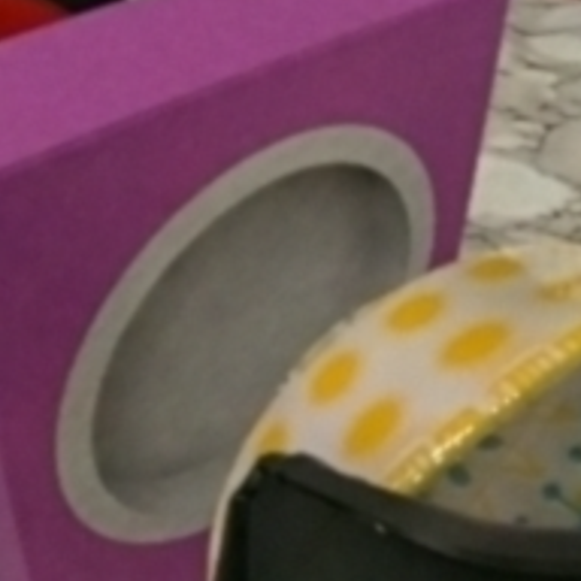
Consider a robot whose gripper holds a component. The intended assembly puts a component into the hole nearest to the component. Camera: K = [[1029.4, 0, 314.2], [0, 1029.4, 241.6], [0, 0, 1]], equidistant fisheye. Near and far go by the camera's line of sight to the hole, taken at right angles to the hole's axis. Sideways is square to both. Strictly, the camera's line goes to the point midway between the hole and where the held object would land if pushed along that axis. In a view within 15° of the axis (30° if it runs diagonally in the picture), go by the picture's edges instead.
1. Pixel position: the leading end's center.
(383, 400)
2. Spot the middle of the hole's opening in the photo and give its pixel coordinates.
(266, 351)
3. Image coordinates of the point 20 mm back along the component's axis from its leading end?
(444, 469)
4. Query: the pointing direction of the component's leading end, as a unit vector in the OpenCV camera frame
[-0.51, -0.52, 0.69]
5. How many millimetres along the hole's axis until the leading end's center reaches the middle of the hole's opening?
17.4 mm
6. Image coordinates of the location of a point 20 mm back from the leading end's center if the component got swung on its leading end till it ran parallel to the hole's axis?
(462, 463)
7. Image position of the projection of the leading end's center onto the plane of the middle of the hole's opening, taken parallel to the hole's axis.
(319, 349)
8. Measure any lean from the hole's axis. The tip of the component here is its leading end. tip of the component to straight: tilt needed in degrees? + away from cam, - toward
-11°
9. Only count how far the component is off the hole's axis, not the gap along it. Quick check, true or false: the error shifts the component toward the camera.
False
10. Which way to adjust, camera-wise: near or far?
Near.
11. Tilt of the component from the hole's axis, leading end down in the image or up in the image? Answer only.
Up
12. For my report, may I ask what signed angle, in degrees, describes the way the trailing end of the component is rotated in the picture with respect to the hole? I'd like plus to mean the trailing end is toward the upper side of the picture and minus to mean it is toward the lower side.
-8°
